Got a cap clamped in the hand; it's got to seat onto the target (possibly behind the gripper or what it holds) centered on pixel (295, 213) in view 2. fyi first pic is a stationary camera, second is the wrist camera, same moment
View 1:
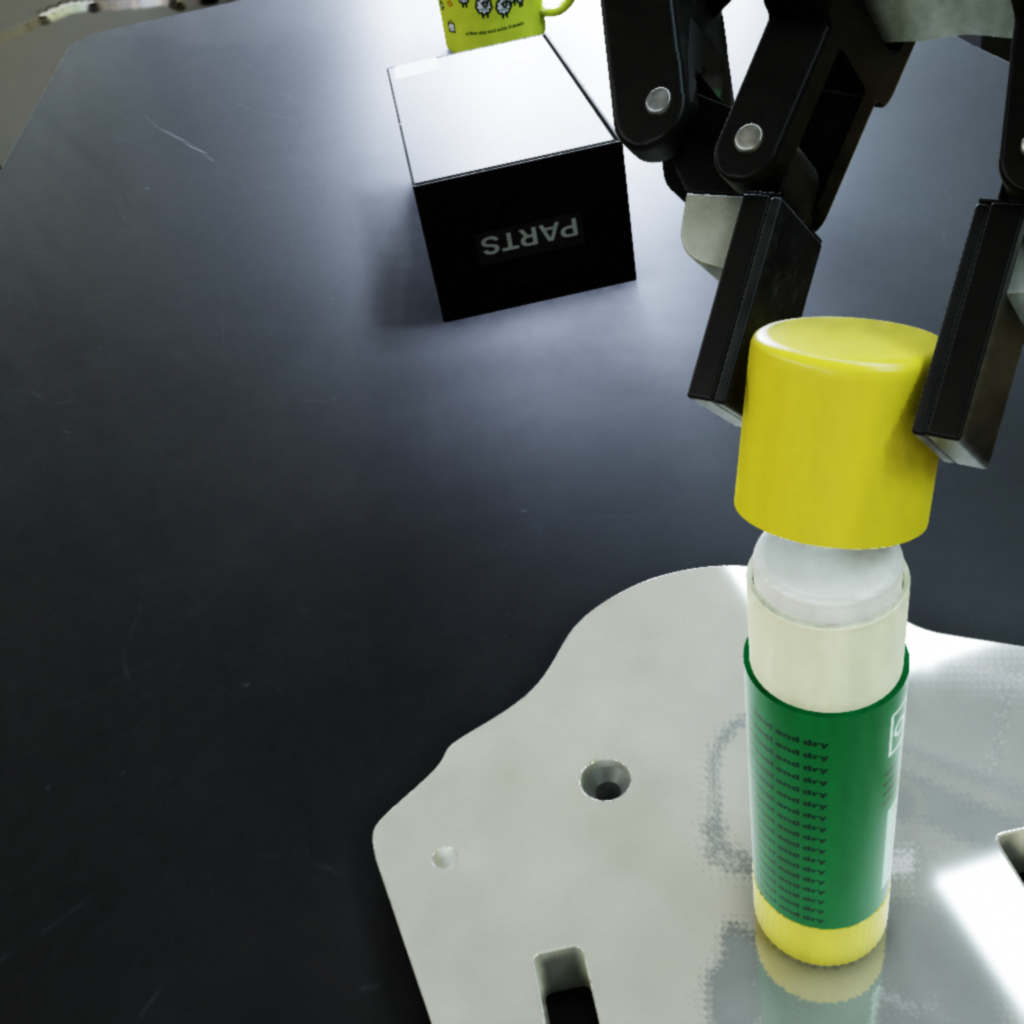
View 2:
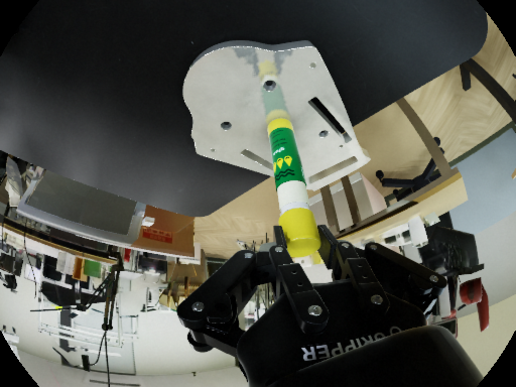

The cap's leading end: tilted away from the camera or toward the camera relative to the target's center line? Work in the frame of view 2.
Away
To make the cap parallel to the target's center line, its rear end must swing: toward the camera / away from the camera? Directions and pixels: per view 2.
Away
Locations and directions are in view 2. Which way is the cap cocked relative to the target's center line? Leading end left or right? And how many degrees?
Left, 3 degrees
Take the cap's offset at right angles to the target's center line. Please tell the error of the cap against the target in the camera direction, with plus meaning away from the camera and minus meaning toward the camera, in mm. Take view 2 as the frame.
-2.4 mm
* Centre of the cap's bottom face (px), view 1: [829, 510]
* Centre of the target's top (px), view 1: [827, 551]
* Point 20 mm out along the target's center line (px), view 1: [828, 456]
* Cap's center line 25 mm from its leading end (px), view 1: [847, 364]
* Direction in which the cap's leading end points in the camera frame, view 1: [0.00, 0.92, 0.40]
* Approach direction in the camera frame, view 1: [0.16, 0.77, 0.61]
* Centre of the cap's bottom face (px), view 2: [296, 219]
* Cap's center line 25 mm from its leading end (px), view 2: [301, 244]
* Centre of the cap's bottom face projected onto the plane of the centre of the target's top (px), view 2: [295, 212]
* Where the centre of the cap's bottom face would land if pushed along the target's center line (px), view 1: [828, 542]
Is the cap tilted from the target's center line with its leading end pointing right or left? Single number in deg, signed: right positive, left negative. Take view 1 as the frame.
-6
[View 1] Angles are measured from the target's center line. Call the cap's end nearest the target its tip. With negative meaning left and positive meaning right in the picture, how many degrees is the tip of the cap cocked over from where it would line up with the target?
-6°
